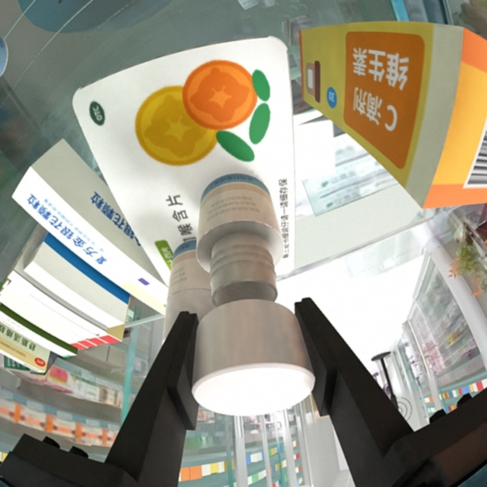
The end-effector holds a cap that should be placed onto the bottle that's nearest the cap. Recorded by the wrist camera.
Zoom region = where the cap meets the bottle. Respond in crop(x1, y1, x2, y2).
crop(120, 230, 330, 440)
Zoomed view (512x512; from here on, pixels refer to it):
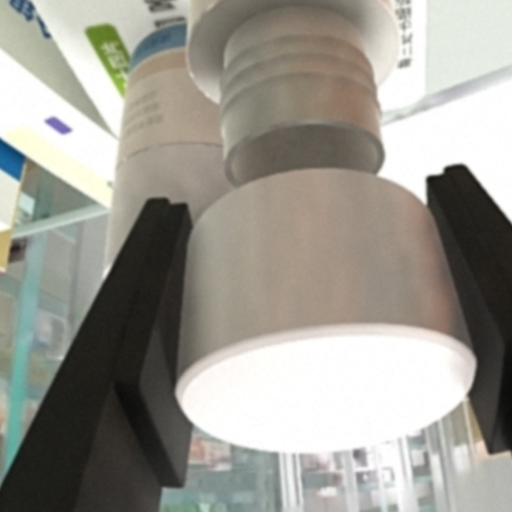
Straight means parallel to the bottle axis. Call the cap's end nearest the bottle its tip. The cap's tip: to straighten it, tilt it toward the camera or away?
Toward, by 16°.
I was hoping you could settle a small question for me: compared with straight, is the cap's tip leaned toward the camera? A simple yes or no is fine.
No
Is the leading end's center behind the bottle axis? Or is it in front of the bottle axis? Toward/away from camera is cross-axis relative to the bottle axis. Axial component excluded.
behind
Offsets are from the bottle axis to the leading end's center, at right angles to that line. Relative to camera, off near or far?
Far
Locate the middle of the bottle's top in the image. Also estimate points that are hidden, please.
(305, 166)
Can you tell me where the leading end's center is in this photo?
(313, 257)
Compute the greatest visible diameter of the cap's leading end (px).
250 px
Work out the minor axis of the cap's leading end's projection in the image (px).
154 px
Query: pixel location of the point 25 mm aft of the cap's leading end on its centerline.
(328, 396)
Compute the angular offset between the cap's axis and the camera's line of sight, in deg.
52 degrees
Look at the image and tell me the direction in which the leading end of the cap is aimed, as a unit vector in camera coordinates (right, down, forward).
[-0.06, -0.50, 0.87]
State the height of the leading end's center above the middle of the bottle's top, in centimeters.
1.25 cm
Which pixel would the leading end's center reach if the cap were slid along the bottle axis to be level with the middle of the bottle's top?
(307, 190)
